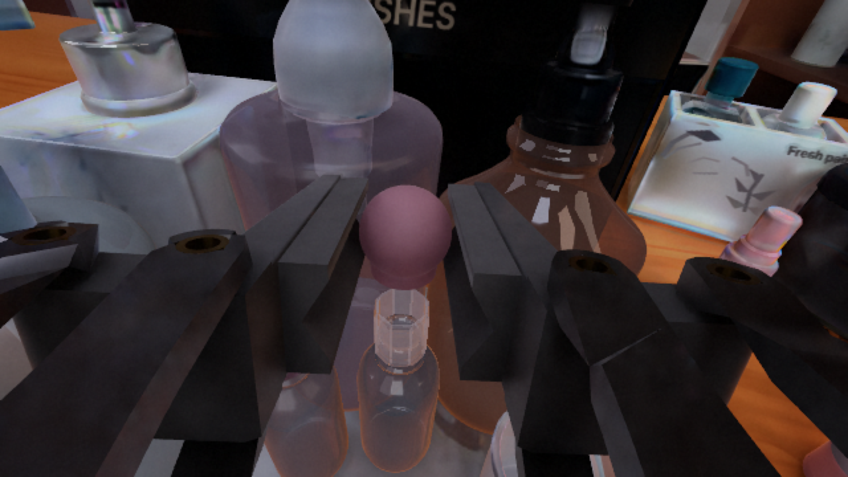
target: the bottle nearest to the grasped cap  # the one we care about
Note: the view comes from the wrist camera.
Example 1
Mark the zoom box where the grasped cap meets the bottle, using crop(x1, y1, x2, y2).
crop(310, 150, 530, 370)
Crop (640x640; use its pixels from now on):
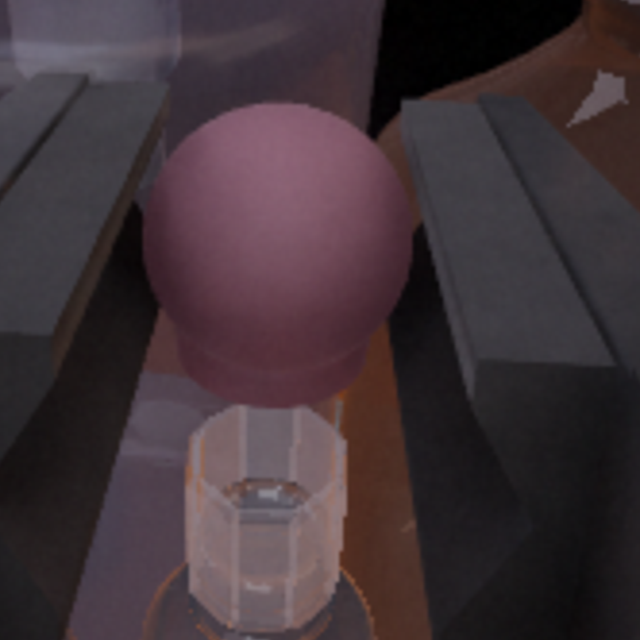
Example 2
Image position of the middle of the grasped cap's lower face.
x=272, y=345
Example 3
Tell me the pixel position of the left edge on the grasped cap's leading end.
x=176, y=340
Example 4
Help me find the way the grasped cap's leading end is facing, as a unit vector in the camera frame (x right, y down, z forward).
[-0.08, 0.82, 0.56]
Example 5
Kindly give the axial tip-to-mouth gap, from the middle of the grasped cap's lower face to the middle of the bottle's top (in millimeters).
16.5
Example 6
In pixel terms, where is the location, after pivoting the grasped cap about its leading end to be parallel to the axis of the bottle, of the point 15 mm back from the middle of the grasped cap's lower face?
x=277, y=227
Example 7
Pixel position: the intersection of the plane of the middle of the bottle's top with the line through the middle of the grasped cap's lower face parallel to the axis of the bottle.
x=267, y=455
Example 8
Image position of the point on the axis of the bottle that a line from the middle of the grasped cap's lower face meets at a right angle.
x=274, y=345
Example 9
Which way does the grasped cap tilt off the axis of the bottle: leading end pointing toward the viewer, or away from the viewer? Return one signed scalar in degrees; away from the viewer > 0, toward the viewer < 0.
-4
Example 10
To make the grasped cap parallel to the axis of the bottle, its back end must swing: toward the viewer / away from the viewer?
toward
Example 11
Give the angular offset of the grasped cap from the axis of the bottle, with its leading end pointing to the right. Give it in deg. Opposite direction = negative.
-1
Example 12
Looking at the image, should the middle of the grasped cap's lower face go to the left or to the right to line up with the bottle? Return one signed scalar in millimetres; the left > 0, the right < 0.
-0.2
